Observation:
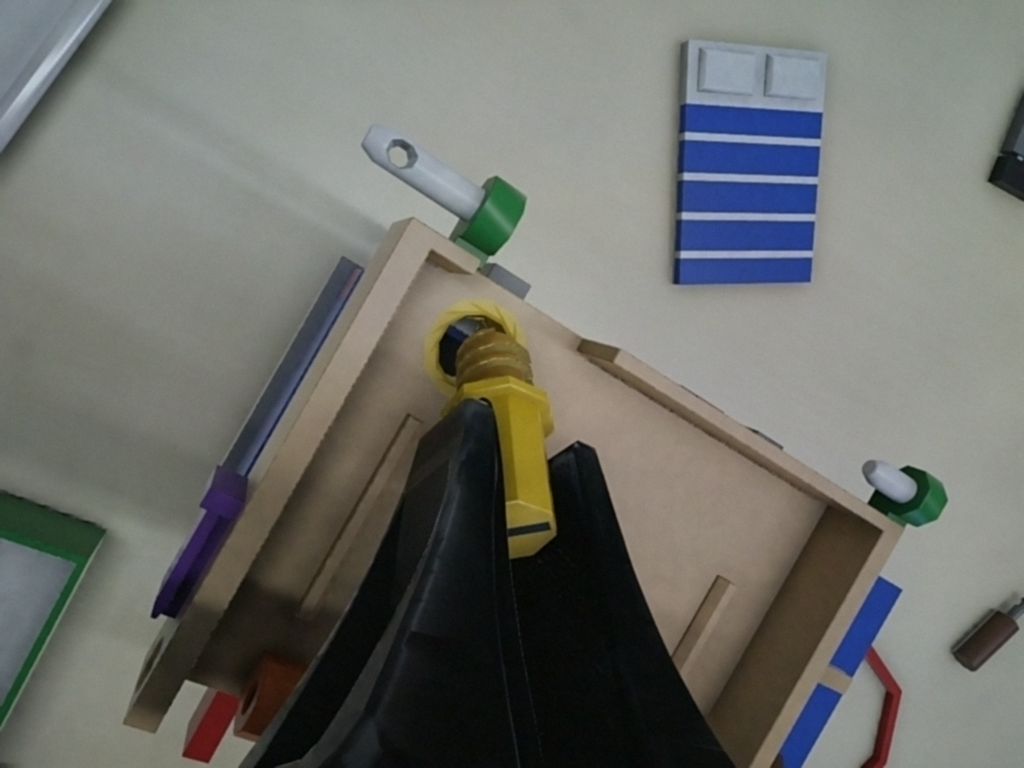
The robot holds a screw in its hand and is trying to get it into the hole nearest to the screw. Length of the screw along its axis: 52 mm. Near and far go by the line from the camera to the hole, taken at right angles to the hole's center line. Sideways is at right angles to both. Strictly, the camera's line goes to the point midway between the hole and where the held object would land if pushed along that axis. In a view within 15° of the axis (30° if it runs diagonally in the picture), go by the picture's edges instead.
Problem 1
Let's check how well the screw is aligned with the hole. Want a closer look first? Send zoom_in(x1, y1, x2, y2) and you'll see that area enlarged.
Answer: zoom_in(410, 270, 610, 470)
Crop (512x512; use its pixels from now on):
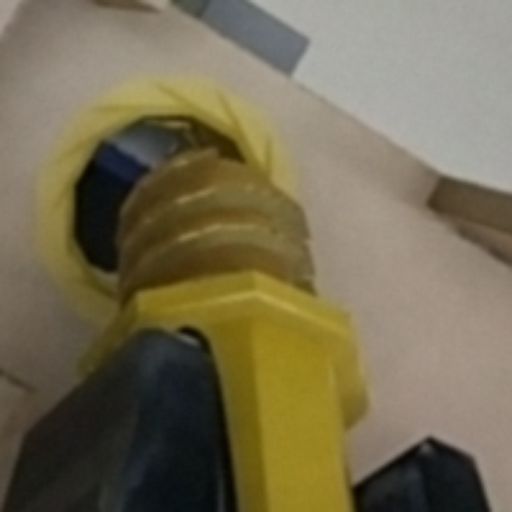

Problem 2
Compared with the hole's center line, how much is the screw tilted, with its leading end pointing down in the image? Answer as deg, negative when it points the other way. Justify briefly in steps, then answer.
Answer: Leading end at (211, 212)
20 mm back along its center line: (223, 364)
If it were straight, that would be at (275, 243)
The difference has a component of 133.3 px down in the image
At about 11.5 px/mm, that's 133.3 / 11.5 = 11.6 mm
Its rear end leans asin(11.6 / 20) = 35° that way, so its leading end points up in the image
Answer: -35

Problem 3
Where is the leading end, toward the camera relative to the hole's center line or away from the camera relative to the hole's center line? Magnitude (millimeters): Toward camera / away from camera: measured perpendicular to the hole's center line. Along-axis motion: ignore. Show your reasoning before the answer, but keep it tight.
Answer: Leading end at (211, 212), hole at (169, 212)
Gap along the axis ≈ 9.9 mm
Pushed straight in, it lands at (183, 199)
Its miss has a component of 8.2 px away from the camera
Scale that way ≈ 9.5 px/mm
Offset = 8.2 / 9.5 = 0.9 mm
Answer: away, 0.9 mm

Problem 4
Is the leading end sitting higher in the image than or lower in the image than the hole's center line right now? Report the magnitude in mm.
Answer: higher, 1.8 mm
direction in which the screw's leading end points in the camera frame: [-0.07, -0.70, 0.71]
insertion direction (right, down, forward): [-0.30, -0.17, 0.94]
